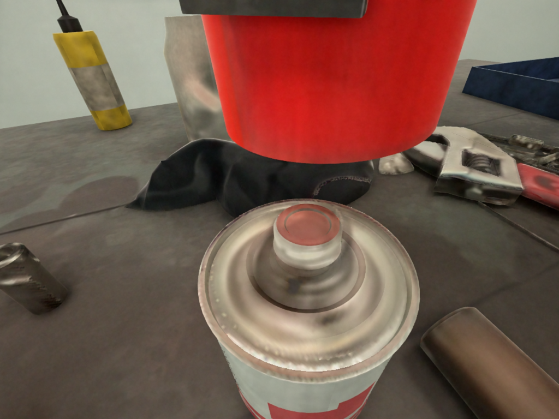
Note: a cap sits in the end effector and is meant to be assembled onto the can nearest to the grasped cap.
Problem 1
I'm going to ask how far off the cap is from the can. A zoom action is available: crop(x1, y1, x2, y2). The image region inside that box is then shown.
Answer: crop(170, 10, 490, 330)
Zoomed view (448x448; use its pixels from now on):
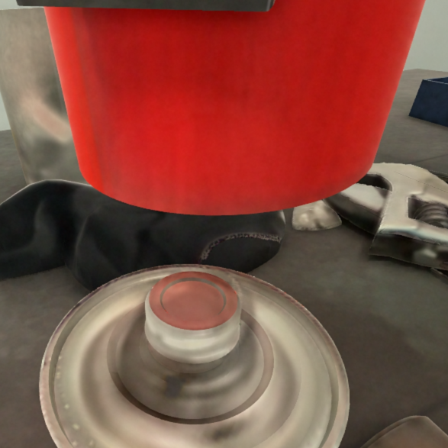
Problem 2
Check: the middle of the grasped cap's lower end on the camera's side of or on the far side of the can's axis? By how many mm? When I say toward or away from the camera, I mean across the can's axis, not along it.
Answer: 14.0 mm to the far side
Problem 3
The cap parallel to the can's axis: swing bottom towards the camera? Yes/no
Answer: Yes
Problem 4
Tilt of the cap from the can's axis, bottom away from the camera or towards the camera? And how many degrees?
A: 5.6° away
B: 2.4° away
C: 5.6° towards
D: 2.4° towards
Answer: B
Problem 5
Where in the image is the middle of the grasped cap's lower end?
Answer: [217, 143]
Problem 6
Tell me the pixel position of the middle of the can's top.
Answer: [192, 297]
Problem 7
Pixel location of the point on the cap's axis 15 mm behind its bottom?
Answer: [220, 57]
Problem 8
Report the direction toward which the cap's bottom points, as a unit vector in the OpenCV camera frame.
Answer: [0.09, 0.75, 0.65]
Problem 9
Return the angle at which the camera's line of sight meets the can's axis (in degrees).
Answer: 48.2
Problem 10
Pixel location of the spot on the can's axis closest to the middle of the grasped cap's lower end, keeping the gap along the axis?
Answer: [197, 169]
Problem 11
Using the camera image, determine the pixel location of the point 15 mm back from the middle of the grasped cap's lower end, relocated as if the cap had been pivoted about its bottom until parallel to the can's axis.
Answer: [223, 56]
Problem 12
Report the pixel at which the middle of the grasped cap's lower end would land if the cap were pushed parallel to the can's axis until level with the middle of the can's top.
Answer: [208, 262]
